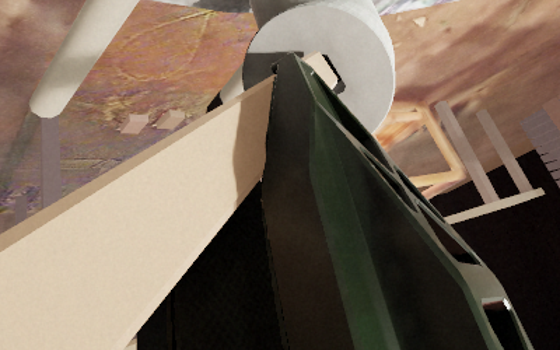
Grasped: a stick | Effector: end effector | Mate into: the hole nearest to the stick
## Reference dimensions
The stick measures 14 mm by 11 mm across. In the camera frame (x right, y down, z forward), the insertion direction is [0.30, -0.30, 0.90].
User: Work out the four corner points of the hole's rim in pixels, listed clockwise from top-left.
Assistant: (280, 78), (325, 51), (347, 89), (302, 113)

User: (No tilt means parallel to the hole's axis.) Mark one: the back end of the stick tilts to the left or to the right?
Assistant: left

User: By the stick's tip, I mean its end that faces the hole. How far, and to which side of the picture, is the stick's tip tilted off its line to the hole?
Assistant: 2° to the right

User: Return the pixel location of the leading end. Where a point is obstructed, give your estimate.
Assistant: (308, 78)

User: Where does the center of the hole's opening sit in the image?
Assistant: (313, 83)

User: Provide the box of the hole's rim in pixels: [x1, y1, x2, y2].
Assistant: [280, 51, 347, 113]

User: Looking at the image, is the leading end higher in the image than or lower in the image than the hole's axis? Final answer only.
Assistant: higher

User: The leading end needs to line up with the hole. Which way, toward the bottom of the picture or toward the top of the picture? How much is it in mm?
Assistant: down, 2 mm

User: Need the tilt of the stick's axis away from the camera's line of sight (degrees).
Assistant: 18°

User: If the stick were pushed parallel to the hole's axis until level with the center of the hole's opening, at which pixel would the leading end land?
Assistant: (310, 76)

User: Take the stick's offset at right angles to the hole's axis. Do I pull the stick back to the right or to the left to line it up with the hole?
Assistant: right

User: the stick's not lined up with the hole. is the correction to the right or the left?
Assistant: to the right

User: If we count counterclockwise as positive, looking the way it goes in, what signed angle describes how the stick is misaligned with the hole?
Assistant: 4°

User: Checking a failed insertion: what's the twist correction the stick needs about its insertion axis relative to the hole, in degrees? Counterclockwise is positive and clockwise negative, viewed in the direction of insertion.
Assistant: -4°

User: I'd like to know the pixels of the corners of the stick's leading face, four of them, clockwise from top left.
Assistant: (278, 76), (317, 48), (339, 81), (299, 107)

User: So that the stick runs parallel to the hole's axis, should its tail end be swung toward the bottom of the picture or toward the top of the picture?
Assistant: down

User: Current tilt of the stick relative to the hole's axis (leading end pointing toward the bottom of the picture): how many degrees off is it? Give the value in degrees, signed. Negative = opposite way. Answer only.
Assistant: 2

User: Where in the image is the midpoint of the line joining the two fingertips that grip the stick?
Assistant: (242, 88)
